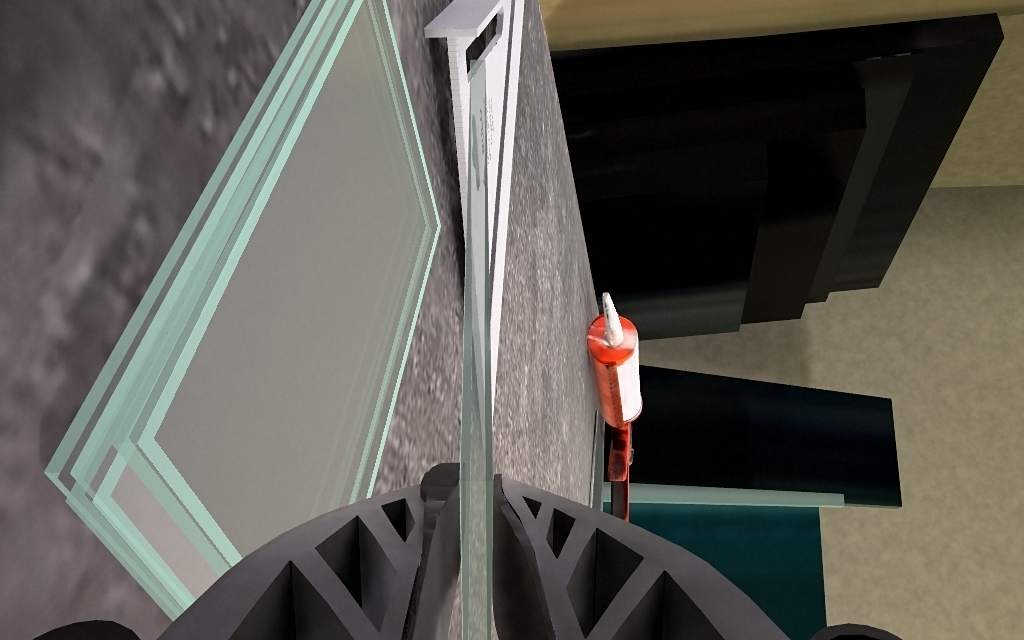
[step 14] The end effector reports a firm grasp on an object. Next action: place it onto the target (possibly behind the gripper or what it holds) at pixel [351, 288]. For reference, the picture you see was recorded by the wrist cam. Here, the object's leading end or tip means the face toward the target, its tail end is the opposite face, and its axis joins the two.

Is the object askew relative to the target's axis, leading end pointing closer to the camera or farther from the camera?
Closer

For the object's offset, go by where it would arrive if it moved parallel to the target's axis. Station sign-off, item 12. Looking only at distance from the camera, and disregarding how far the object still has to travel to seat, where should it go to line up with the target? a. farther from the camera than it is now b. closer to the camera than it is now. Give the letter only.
a

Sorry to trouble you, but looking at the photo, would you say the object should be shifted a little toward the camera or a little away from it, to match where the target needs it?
away

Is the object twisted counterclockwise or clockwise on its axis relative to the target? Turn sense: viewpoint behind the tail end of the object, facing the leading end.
Clockwise

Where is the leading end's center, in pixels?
[468, 372]

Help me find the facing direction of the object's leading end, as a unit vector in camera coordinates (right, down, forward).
[-1.00, 0.00, -0.04]

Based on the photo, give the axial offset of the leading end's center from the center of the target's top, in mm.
29.2

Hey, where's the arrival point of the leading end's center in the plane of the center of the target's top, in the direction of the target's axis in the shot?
[343, 372]

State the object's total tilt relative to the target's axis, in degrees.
12.3
